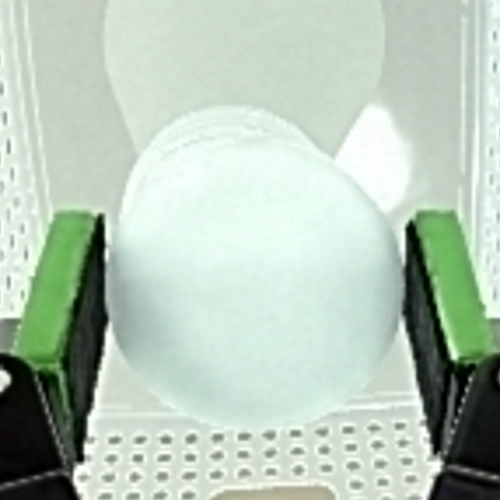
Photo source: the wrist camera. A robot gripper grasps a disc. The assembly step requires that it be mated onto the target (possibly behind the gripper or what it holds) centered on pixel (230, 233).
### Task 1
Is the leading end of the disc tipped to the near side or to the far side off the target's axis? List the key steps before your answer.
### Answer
If it were straight, the disc would be seen about 29° from end-on
It's seen about 12° from end-on
Its back end leans 29 - 12 = 17° to the near side, so its leading end points to the far side
Answer: Far side
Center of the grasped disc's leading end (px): (254, 277)
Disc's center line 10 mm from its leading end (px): (254, 288)
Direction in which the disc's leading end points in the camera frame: [-0.07, 0.00, 1.00]
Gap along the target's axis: 16.8 mm
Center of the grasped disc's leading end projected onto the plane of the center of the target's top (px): (255, 236)
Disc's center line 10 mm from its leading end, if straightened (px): (254, 304)
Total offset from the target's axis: 5.0 mm
